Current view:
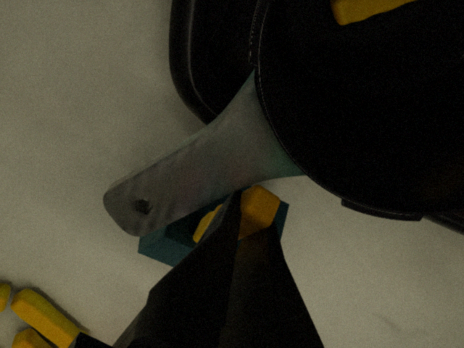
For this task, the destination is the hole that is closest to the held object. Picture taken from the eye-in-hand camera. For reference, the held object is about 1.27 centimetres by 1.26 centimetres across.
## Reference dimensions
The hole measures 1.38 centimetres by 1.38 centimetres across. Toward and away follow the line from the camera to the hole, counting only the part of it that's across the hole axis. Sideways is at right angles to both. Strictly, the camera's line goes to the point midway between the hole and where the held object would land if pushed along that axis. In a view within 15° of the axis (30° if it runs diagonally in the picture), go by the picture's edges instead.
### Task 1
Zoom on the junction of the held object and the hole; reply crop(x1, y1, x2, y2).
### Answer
crop(150, 170, 250, 270)
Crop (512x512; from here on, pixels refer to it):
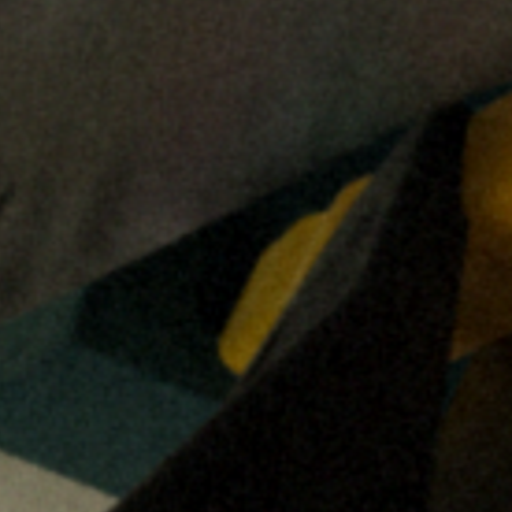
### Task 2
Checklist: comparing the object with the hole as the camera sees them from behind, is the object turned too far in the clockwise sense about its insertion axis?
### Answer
Yes
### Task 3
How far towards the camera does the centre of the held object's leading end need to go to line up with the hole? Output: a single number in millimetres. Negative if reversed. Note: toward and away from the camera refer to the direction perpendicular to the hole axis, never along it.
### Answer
-3.7
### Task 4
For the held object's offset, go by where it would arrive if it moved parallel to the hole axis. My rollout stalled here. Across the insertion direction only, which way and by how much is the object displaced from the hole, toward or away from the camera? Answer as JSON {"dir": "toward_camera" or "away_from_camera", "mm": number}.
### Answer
{"dir": "toward_camera", "mm": 3.7}
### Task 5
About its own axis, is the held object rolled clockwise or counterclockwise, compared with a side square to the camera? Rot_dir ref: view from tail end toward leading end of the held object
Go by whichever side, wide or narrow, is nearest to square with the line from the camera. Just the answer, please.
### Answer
counterclockwise
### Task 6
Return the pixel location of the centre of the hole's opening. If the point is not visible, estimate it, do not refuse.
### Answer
(284, 275)
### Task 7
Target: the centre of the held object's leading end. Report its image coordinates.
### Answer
(284, 336)
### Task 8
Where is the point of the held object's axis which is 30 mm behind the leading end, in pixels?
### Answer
(440, 252)
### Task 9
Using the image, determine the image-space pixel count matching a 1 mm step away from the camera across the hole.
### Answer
10.5
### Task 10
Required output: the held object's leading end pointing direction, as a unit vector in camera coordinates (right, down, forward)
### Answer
[-0.43, 0.30, 0.85]
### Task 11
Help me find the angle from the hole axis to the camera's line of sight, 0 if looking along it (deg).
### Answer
27°
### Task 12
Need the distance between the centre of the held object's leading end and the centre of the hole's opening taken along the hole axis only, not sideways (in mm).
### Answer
2.0 mm
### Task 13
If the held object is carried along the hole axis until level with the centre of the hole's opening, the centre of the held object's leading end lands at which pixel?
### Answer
(275, 341)
